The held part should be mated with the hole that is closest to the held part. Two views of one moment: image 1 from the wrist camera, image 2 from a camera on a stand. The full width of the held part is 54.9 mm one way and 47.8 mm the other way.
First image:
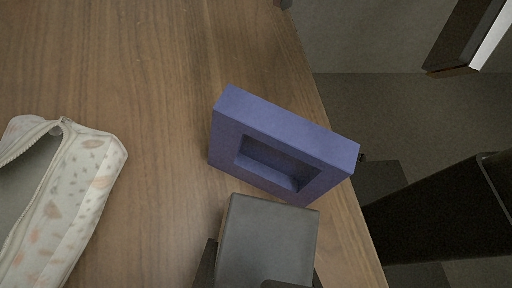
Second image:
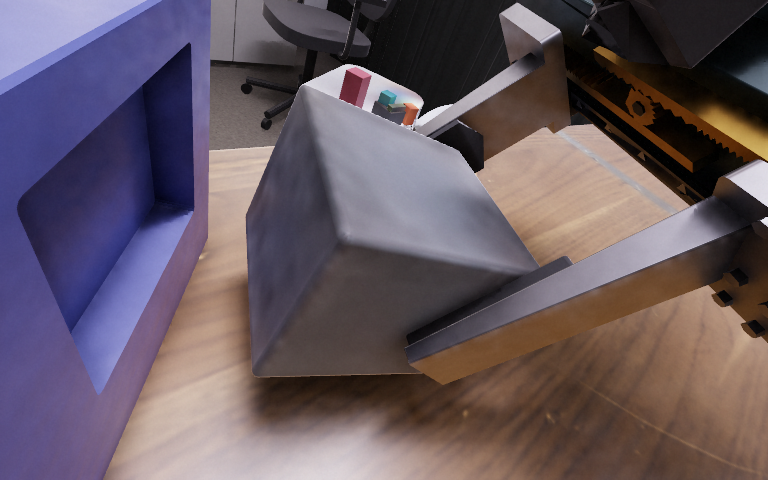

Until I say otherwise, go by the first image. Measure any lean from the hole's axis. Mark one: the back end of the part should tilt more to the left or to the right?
left

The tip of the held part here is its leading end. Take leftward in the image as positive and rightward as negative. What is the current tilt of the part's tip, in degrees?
12°

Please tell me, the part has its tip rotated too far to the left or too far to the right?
Too far to the left.

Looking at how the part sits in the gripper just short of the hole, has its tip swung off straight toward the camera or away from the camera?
Its tip has swung 14° toward the camera.

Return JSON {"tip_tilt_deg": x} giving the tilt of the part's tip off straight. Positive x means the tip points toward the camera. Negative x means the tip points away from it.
{"tip_tilt_deg": 14}

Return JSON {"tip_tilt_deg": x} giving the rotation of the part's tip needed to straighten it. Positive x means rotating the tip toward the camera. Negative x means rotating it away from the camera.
{"tip_tilt_deg": -14}

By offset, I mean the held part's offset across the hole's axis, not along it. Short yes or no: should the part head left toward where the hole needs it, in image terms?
Yes

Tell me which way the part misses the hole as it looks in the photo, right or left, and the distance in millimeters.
Right, 7 millimeters

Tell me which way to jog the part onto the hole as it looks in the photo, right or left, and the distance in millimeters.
Left, 7 millimeters

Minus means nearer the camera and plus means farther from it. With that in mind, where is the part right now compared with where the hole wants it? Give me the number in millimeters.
+4 mm
